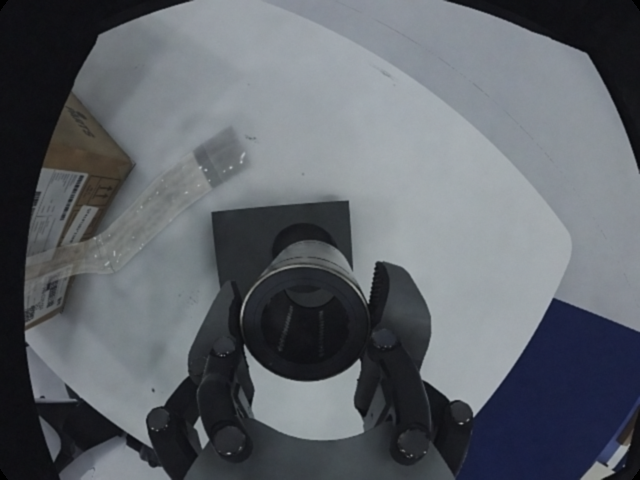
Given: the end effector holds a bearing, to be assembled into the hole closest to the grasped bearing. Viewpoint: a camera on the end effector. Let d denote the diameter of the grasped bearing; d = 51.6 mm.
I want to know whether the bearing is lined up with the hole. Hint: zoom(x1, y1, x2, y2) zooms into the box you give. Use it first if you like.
zoom(230, 220, 400, 390)
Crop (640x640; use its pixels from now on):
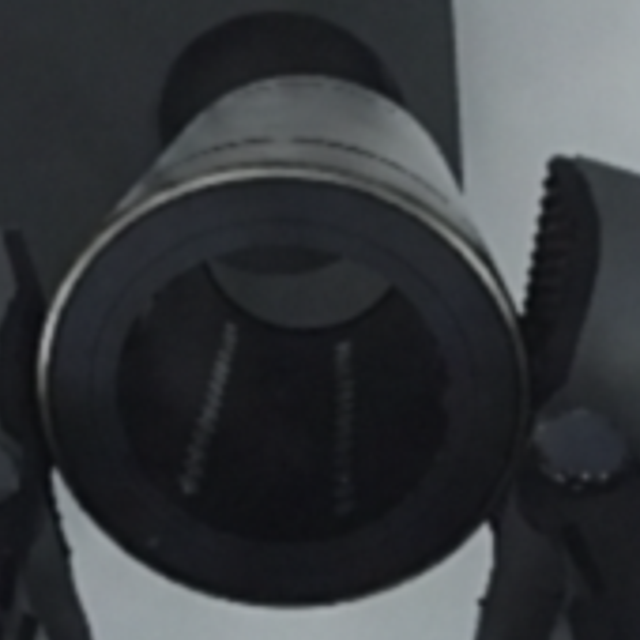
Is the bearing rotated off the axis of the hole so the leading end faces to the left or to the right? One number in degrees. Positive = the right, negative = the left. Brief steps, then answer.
Leading end at (304, 229)
50 mm back along its center line: (289, 339)
If it were straight, that would be at (320, 333)
The difference has a component of 30.6 px to the left
At about 8.38 px/mm, that's 30.6 / 8.38 = 3.7 mm
Its rear end leans asin(3.7 / 50) = 4° that way, so its leading end points to the right
Answer: 4
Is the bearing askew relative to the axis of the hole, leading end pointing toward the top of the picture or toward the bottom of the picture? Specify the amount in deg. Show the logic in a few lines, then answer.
Leading end at (304, 229)
50 mm back along its center line: (289, 339)
If it were straight, that would be at (320, 333)
The difference has a component of 5.2 px toward the bottom of the picture
At about 7.76 px/mm, that's 5.2 / 7.76 = 0.7 mm
Its rear end leans asin(0.7 / 50) = 1° that way, so its leading end points toward the top of the picture
Answer: 1 deg up
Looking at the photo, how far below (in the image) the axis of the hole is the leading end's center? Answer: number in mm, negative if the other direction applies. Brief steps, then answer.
Leading end at (304, 229), hole at (277, 146)
Gap along the axis ≈ 46.9 mm
Pushed straight in, it lands at (296, 173)
Its miss has a component of 27.0 px toward the bottom of the picture
Scale that way ≈ 4.65 px/mm
Offset = 27.0 / 4.65 = 5.8 mm
Answer: 5.8
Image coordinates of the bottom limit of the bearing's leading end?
(305, 371)
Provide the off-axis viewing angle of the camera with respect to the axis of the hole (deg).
10
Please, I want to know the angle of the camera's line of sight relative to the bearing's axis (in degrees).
16
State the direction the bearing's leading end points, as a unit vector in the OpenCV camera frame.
[0.00, -0.12, 0.99]
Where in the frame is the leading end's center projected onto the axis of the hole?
(280, 195)
